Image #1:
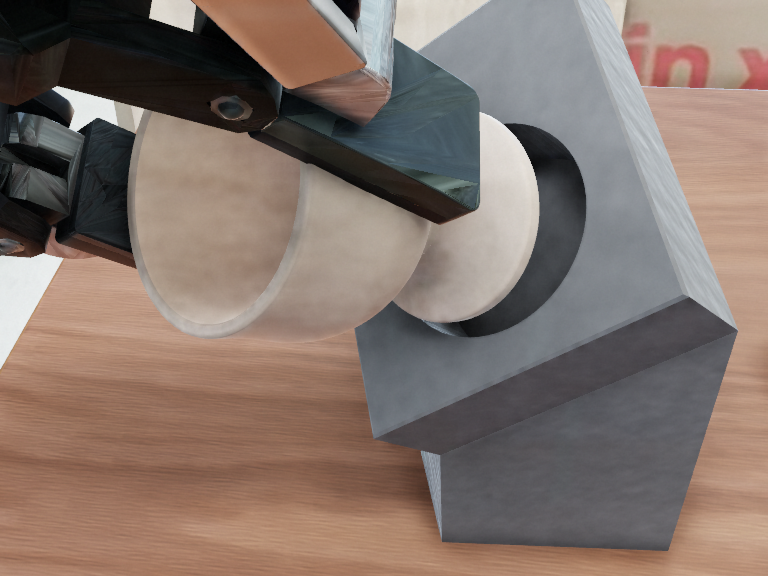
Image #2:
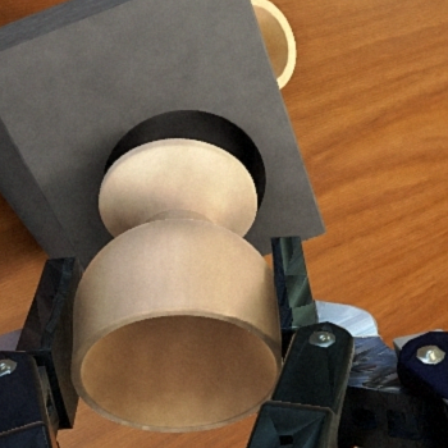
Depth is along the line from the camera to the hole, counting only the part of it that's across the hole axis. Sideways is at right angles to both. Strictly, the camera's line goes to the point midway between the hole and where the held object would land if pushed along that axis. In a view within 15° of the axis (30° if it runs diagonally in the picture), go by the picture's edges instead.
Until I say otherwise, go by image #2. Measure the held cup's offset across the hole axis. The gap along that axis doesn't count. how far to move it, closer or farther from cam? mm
farther, 0.8 mm
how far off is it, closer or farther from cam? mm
closer, 0.8 mm
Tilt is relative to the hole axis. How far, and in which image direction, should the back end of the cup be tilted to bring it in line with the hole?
7° to the right
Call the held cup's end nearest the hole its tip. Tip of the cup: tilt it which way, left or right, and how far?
7° to the left
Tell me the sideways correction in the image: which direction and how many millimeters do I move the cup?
Right, 2.4 mm
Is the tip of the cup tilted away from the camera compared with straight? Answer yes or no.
no
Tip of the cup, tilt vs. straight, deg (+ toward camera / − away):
13°
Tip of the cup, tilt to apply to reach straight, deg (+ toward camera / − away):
-13°
